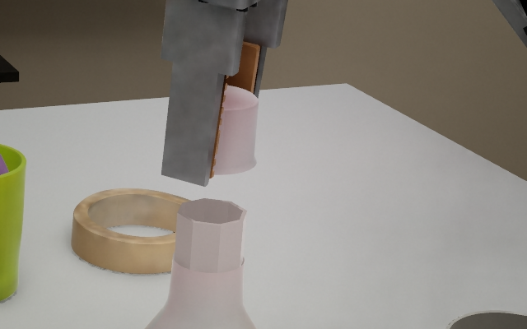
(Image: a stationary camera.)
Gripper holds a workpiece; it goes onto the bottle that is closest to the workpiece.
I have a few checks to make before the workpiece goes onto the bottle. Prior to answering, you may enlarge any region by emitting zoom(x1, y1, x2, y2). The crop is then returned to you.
zoom(140, 70, 300, 230)
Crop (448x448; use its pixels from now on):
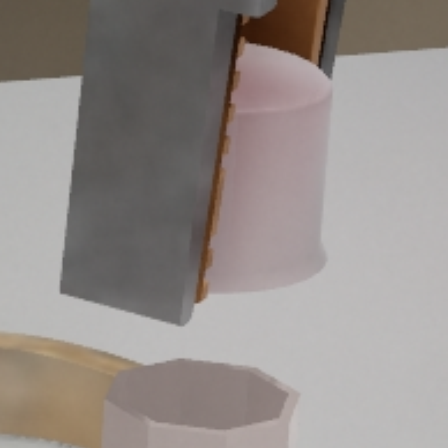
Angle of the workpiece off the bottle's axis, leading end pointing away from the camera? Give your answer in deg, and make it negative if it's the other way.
-0.8
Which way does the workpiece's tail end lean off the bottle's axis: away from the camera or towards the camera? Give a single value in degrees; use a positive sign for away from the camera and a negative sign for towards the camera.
0.8
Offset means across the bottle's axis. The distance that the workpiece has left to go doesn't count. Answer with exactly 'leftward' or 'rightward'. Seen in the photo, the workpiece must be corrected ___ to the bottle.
rightward
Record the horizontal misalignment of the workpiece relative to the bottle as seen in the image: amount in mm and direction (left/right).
2.0 mm left
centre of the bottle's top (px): (202, 395)
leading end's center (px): (196, 248)
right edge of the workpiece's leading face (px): (327, 257)
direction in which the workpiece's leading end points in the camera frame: [-0.08, 0.94, 0.33]
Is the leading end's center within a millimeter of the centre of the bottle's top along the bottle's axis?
no
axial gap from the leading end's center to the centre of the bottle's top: 19.0 mm
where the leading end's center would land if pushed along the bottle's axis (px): (186, 393)
